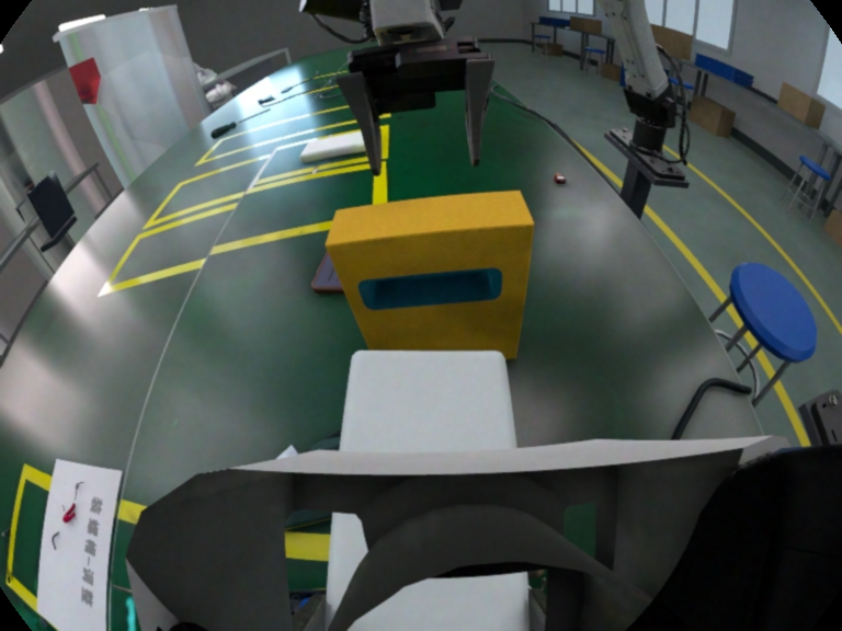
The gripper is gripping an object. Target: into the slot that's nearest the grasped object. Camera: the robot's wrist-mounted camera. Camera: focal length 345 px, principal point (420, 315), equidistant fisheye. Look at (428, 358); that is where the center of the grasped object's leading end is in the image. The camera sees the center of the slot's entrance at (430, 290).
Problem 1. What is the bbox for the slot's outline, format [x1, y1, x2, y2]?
[365, 270, 492, 308]
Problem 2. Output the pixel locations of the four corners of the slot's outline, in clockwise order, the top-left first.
(365, 282), (492, 270), (491, 298), (375, 308)
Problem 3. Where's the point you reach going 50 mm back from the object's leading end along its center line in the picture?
(428, 462)
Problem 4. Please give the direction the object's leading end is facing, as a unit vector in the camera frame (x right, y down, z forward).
[0.01, -0.76, 0.65]
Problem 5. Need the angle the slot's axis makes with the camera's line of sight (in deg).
46.0°
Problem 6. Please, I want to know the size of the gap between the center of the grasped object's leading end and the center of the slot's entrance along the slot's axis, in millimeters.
59 mm
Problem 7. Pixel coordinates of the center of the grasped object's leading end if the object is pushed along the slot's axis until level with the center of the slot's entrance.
(426, 271)
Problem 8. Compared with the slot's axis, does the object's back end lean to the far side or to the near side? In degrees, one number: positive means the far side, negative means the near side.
-0.6
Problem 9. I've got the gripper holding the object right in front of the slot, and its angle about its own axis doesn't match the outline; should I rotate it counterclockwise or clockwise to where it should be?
Rotate it 7.2° counterclockwise.
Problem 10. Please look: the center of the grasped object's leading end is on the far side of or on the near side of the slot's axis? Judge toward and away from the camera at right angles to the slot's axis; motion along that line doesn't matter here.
Near side
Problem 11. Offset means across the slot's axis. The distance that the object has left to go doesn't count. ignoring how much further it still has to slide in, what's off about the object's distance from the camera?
it's too close
